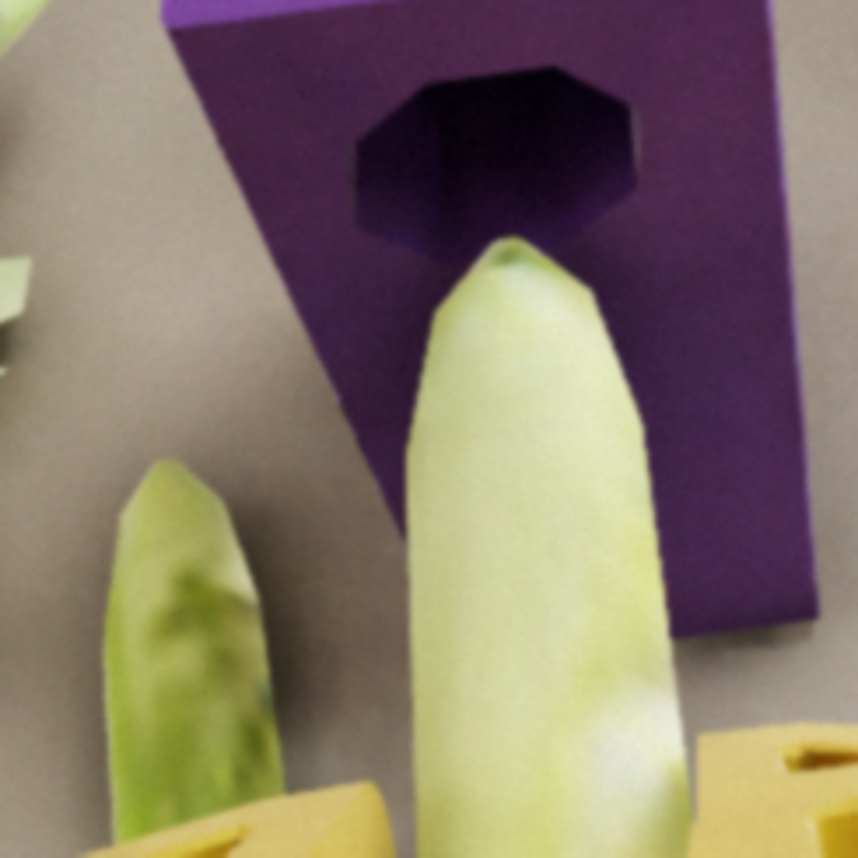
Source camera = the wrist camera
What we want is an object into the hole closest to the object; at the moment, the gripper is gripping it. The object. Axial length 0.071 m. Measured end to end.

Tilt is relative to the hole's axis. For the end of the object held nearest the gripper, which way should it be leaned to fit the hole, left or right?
left

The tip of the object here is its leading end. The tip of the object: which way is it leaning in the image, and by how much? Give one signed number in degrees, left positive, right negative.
2°

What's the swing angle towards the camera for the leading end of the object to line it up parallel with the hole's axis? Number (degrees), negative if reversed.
-7

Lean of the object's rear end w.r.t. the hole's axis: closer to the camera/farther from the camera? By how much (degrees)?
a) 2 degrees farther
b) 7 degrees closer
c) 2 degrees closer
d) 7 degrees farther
d

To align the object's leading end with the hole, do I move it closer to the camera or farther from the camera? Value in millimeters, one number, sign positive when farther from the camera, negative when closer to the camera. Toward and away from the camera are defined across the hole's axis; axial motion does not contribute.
-5.3

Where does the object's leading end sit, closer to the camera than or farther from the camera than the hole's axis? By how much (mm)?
5.3 mm farther

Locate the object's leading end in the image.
(507, 245)

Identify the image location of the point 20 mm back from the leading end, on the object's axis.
(531, 556)

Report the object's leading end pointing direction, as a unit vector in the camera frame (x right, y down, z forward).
[-0.13, -0.86, 0.50]

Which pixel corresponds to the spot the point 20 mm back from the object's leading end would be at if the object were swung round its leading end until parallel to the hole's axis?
(520, 536)

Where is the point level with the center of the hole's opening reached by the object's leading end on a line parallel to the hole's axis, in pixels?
(506, 232)
